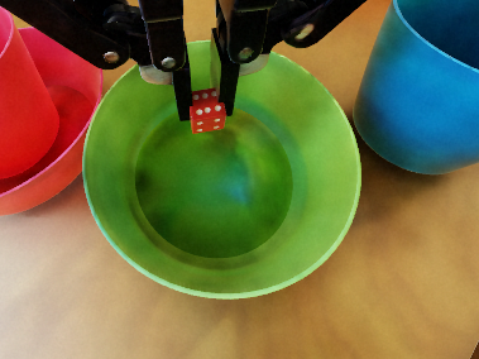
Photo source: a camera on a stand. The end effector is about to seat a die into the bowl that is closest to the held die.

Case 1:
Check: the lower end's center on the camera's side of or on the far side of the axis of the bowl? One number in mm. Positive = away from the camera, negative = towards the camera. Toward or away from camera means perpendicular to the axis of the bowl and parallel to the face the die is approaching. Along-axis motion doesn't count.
7
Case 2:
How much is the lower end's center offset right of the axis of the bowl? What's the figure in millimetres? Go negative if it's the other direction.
-3
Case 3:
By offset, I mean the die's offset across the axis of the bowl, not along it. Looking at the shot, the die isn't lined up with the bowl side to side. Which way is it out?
Left
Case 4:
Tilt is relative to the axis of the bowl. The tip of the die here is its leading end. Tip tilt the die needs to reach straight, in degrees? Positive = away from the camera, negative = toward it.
-7°
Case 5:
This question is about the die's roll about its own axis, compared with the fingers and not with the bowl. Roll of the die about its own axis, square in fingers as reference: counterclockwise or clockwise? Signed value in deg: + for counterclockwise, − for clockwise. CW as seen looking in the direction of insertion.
4
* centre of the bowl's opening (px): (212, 131)
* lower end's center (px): (205, 117)
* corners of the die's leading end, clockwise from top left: (187, 106), (217, 101), (225, 128), (192, 134)
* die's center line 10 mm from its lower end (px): (205, 107)
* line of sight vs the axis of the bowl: 29°
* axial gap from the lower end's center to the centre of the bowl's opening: 1 mm
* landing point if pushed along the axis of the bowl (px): (205, 118)
